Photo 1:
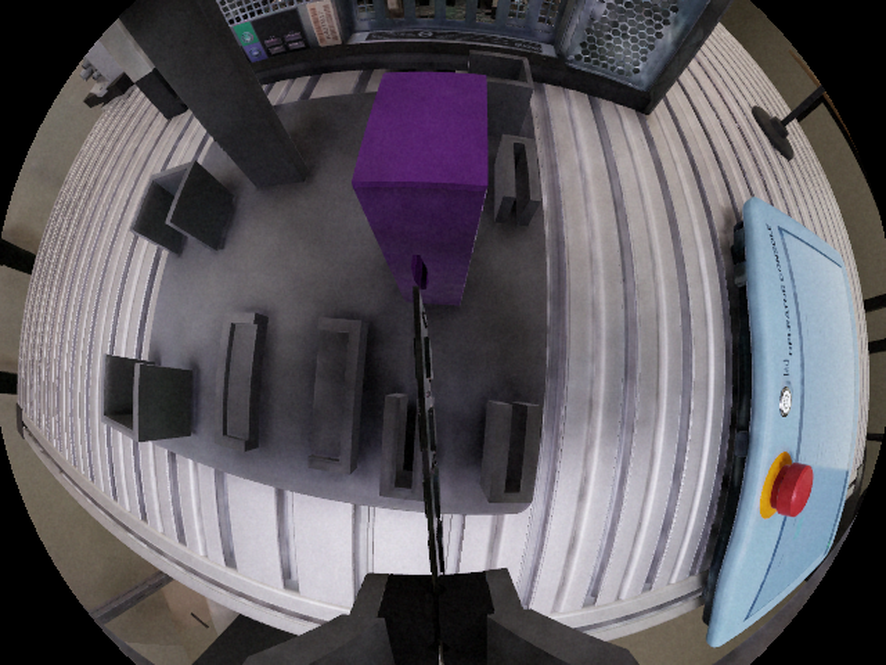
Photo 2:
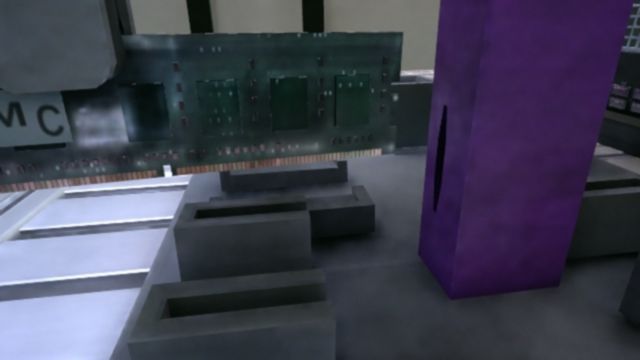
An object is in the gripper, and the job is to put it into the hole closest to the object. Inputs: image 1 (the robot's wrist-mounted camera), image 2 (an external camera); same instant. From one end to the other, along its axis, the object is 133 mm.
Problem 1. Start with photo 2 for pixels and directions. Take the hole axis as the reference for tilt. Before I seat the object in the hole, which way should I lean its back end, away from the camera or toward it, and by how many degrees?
Away from the camera, by 8 degrees.

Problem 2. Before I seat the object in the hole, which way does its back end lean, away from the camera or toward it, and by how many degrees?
Toward the camera, by 8 degrees.

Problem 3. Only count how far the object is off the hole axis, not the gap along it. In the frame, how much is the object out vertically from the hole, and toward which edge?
17.3 mm, toward the top edge

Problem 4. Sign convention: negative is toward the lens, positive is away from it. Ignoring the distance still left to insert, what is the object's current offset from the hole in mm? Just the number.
-7.6
